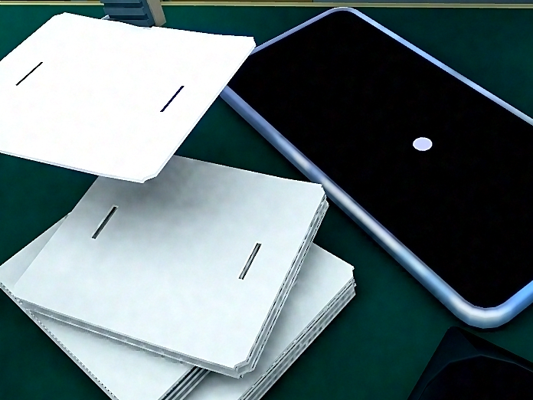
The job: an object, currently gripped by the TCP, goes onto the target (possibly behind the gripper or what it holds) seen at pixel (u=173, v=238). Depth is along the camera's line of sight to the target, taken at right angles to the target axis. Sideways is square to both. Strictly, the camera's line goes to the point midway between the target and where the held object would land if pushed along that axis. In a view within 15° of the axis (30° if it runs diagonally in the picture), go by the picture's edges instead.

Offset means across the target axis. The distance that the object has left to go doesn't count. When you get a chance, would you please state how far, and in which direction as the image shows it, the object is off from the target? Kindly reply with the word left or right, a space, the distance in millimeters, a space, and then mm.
left 2.5 mm
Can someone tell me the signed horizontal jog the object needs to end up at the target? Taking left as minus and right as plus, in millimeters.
+2.5 mm
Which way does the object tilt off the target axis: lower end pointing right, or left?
Left
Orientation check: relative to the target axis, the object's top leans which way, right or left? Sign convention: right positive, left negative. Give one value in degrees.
2
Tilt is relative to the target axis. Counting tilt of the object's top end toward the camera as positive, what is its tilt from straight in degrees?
-2°
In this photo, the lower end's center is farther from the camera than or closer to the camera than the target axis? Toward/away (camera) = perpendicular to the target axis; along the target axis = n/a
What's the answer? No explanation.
Farther
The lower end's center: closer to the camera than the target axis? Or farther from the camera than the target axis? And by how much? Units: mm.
Farther, 35.1 mm
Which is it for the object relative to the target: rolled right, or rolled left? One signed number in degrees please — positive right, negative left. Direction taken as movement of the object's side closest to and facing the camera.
0
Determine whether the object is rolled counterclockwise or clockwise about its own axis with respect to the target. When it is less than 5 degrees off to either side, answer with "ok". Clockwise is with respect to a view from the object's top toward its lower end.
ok
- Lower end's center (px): (98, 87)
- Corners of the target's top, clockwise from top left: (124, 142), (330, 186), (241, 373), (6, 295)
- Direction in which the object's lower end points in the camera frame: [0.10, 0.71, 0.70]
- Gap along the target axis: 36.4 mm
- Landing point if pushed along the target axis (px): (135, 171)
